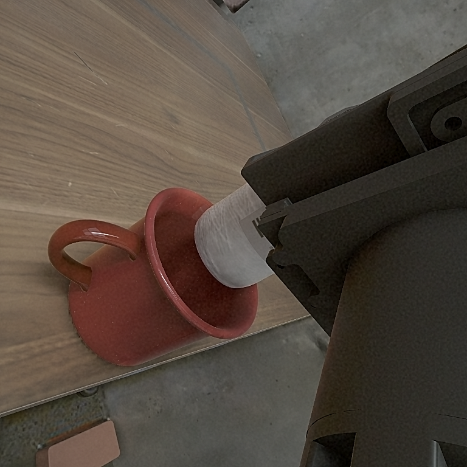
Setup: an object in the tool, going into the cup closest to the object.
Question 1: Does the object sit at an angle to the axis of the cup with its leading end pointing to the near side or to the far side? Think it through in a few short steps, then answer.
If it were straight, the object would be seen about 59° from end-on
It's seen about 63° from end-on
Its rear end leans 63 - 59 = 4° to the far side, so its leading end points to the near side
Answer: near side

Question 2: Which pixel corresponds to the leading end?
(216, 254)

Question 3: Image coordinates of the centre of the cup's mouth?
(211, 257)

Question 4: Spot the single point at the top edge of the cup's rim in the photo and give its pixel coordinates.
(175, 191)

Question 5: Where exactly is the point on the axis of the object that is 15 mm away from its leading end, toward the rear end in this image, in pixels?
(237, 242)

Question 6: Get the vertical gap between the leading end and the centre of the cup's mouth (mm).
3.4

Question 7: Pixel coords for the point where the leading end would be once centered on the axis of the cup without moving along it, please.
(215, 254)

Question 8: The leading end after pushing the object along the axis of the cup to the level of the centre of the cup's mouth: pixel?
(211, 257)

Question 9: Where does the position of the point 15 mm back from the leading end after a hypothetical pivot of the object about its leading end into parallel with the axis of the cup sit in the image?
(236, 243)

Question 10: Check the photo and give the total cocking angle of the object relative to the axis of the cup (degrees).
4

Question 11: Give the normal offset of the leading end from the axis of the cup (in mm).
0.7
